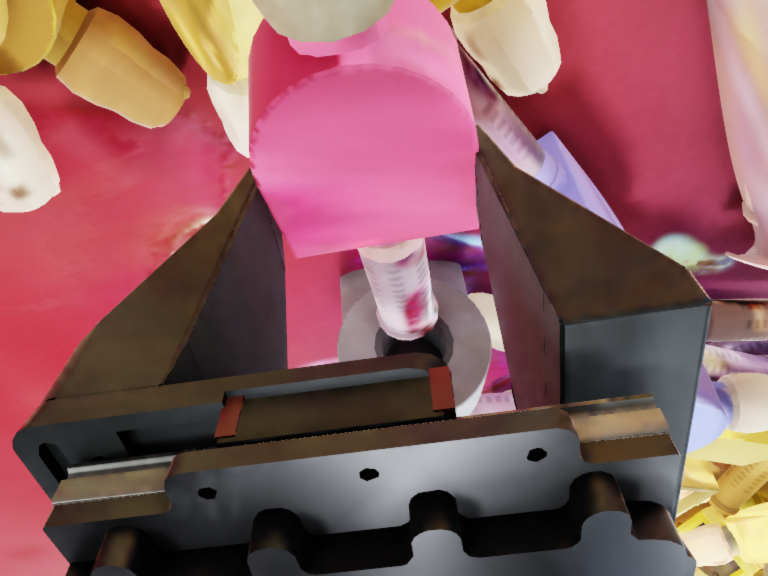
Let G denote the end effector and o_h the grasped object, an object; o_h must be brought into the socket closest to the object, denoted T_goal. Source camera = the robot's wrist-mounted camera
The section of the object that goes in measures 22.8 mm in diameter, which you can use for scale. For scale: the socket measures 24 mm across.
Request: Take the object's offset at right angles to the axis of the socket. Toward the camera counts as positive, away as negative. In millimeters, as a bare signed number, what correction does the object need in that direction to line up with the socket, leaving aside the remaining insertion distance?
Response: 11.7
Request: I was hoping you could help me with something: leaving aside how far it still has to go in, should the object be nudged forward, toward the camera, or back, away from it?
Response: forward
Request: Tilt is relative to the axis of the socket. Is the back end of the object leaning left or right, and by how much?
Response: Left, 5°
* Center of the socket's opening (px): (414, 344)
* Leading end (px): (407, 313)
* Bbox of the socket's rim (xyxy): [381, 314, 446, 374]
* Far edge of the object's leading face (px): (407, 285)
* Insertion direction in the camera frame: [0.04, 0.46, 0.89]
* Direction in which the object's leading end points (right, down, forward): [0.13, 0.44, 0.89]
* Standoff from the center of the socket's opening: 2.1 mm
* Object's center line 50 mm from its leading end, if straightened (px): (406, 244)
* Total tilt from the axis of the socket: 5 deg
